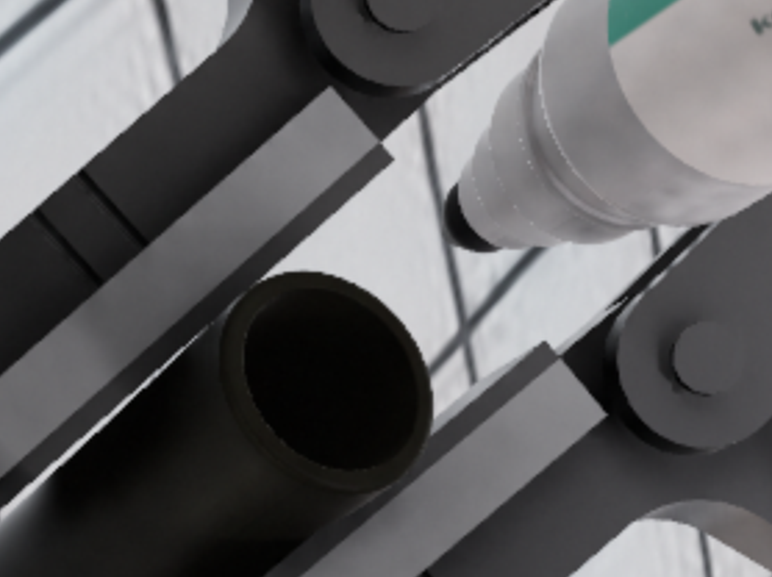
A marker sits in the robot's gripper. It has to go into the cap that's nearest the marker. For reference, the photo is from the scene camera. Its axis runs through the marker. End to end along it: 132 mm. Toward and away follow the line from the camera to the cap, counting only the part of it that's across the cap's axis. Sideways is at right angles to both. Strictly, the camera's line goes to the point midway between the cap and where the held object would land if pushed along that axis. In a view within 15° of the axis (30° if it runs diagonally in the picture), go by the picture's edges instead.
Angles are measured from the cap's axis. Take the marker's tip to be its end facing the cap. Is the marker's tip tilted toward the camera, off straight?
No.
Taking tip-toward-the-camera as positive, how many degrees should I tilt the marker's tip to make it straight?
10 degrees
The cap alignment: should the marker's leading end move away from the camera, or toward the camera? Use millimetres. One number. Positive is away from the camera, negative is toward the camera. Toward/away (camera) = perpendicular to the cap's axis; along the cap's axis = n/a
7.0
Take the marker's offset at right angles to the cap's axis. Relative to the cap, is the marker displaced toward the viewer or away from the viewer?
Toward the viewer
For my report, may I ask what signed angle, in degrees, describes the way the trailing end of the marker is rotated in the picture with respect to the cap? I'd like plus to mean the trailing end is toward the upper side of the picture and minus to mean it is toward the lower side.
-3°
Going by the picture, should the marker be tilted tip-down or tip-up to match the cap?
tip-down
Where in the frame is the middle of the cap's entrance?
[331, 378]
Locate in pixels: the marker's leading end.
[451, 234]
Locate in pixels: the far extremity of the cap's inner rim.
[391, 329]
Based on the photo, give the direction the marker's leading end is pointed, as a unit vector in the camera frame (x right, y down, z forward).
[-0.45, 0.23, 0.86]
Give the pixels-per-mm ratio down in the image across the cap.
15.2
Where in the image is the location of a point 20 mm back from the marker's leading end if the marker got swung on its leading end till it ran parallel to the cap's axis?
[621, 93]
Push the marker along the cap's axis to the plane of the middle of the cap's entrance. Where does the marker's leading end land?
[244, 405]
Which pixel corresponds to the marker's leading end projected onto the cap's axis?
[541, 208]
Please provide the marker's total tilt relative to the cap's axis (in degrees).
10
